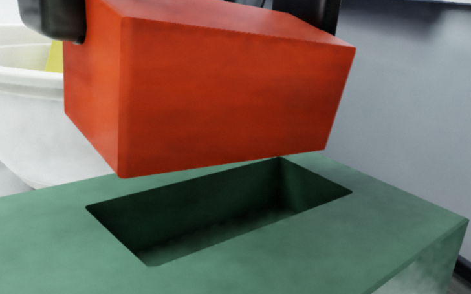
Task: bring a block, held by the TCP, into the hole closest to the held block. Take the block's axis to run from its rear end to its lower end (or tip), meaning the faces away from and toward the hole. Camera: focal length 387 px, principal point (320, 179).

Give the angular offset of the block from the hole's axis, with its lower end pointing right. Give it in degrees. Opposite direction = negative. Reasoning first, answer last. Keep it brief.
Lower end at (212, 135)
20 mm back along its center line: (226, 58)
If it were straight, that would be at (212, 53)
The difference has a component of 14.4 px right
At about 4.49 px/mm, that's 14.4 / 4.49 = 3.2 mm
Its rear end leans asin(3.2 / 20) = 9° that way, so its lower end points left
Final answer: -9

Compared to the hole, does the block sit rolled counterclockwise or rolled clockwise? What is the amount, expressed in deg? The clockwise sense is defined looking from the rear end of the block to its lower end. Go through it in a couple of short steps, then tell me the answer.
Across its lower end, its midline runs from (87, 147) to (294, 126)
Matched to the hole, that would run from (89, 149) to (293, 126)
So it's rolled about 1° clockwise
Final answer: 1 degree clockwise

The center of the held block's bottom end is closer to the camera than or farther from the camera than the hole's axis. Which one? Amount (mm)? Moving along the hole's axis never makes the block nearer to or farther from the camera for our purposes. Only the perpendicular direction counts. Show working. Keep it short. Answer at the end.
Lower end at (212, 135), hole at (235, 198)
Gap along the axis ≈ 15.5 mm
Pushed straight in, it lands at (212, 189)
Its miss has a component of 8.5 px farther from the camera
Scale that way ≈ 1.72 px/mm
Offset = 8.5 / 1.72 = 4.9 mm
Final answer: 4.9 mm farther

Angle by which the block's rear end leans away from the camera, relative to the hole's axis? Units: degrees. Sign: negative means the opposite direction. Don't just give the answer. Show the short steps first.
If it were straight, the block would be seen about 71° from end-on
It's seen about 64° from end-on
Its rear end leans 71 - 64 = 7° closer to the camera, so its lower end points farther from the camera
Final answer: -7

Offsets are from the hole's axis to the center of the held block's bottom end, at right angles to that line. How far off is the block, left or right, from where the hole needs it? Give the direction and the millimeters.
5.8 mm left

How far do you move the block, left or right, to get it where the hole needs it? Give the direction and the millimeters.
5.8 mm right

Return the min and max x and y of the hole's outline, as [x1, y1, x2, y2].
[85, 156, 348, 266]

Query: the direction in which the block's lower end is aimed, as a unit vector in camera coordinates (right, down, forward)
[-0.30, 0.83, 0.48]
